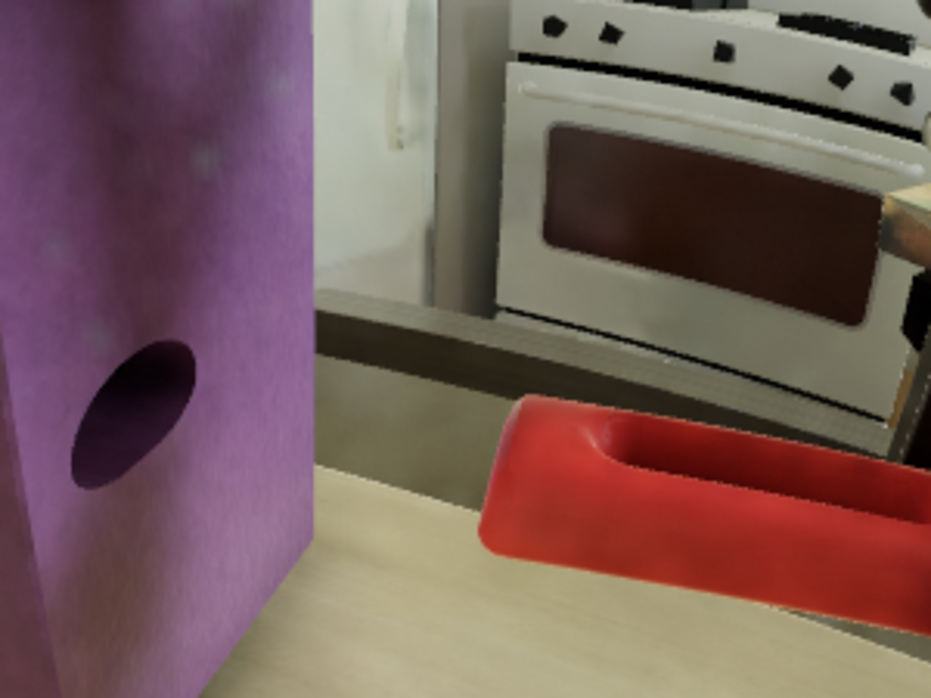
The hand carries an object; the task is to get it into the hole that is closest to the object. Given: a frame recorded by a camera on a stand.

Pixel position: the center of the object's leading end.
(492, 462)
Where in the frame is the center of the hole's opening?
(139, 406)
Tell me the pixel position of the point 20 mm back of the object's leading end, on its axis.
(738, 506)
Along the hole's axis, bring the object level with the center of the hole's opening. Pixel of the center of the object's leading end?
(134, 405)
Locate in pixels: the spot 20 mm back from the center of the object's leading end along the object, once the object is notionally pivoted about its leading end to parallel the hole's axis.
(739, 513)
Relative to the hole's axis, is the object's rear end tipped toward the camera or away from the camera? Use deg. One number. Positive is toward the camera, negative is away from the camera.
-3
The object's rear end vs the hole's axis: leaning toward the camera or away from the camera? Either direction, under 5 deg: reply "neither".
neither
